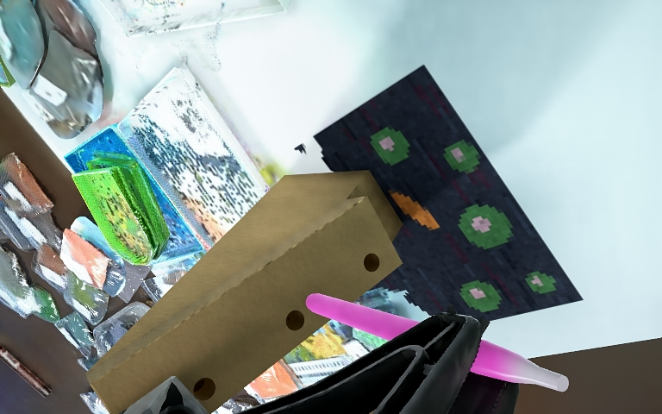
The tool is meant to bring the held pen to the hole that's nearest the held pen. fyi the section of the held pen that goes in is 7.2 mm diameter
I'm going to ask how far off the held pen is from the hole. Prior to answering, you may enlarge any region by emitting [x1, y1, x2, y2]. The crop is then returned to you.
[240, 240, 360, 360]
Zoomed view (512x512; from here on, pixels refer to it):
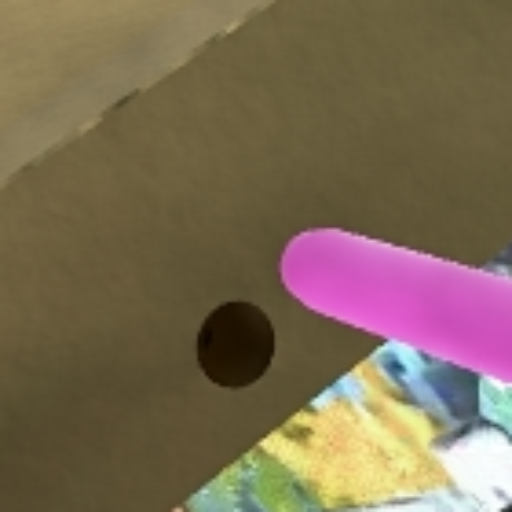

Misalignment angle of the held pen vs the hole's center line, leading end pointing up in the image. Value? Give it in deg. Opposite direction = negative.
3

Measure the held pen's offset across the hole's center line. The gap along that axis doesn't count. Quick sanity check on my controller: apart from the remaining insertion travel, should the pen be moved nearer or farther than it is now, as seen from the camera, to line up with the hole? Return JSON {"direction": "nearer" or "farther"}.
{"direction": "farther"}
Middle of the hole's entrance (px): (236, 344)
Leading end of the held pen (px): (312, 265)
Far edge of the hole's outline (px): (274, 352)
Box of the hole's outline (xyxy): [196, 300, 275, 389]
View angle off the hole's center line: 25°
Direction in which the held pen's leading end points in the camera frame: [-0.39, 0.04, 0.92]
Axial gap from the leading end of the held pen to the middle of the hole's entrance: 31.1 mm
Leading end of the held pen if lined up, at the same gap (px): (378, 381)
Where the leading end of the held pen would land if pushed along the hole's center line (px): (175, 241)
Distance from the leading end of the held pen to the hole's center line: 12.4 mm
